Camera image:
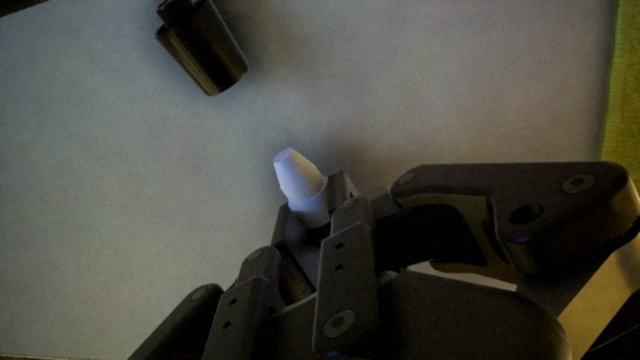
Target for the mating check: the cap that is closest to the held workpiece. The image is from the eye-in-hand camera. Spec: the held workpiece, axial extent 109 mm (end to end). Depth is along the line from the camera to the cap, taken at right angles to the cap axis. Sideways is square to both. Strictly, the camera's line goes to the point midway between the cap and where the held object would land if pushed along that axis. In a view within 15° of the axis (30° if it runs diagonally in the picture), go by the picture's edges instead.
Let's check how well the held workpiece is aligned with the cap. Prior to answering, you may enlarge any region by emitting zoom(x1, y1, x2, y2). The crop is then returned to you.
zoom(130, 60, 370, 300)
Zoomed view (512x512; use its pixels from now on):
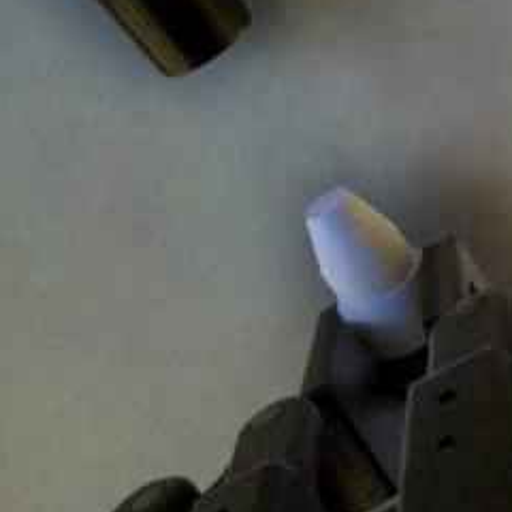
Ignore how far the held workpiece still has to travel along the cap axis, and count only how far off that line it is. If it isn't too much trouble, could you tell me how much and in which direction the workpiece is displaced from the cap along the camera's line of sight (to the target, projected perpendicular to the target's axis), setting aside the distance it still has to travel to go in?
3.2 mm toward the camera
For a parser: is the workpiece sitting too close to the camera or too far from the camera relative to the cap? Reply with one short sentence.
It is too close to the camera.
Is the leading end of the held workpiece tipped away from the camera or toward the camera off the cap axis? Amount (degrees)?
Away, 6°
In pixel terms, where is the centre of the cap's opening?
x=207, y=42
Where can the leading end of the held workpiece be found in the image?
x=326, y=203
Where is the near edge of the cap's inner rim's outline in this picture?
x=216, y=54
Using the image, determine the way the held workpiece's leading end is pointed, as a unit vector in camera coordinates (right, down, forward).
[-0.50, -0.75, -0.43]
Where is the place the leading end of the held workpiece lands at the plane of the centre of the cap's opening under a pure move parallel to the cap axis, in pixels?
x=211, y=47
